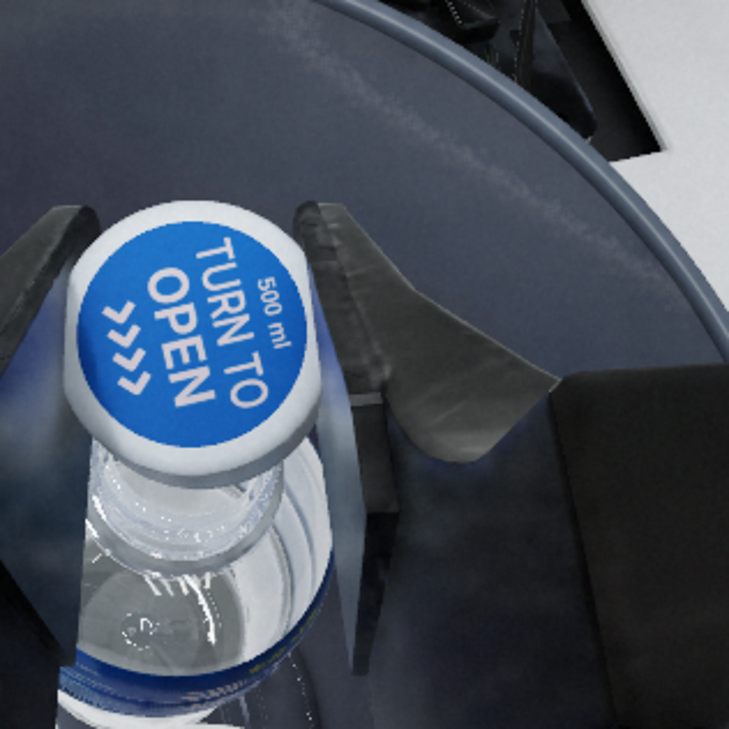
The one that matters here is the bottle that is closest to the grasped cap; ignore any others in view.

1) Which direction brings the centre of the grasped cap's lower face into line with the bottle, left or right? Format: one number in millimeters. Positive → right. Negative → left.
0.8
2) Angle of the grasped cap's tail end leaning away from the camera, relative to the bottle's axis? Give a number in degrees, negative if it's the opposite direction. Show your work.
Leading end at [201, 359]
10 mm back along its center line: [195, 343]
If it were straight, that would be at [208, 327]
The difference has a component of 18.2 px closer to the camera
At about 8.32 px/mm, that's 18.2 / 8.32 = 2.2 mm
Its tail end leans asin(2.2 / 10) = 13° that way, so its leading end points farther from the camera
Final answer: -13
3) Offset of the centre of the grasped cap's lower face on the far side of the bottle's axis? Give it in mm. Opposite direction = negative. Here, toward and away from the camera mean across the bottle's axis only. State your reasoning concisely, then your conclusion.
Leading end at [201, 359], bottle at [188, 438]
Gap along the axis ≈ 24.3 mm
Pushed straight on, it lands at [186, 421]
Its miss has a component of 15.3 px farther from the camera
Scale that way ≈ 6.87 px/mm
Offset = 15.3 / 6.87 = 2.2 mm
Final answer: 2.2
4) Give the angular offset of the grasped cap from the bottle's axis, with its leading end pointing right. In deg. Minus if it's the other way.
6
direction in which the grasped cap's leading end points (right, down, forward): [0.03, 0.29, 0.96]
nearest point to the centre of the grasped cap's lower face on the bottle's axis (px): [203, 377]
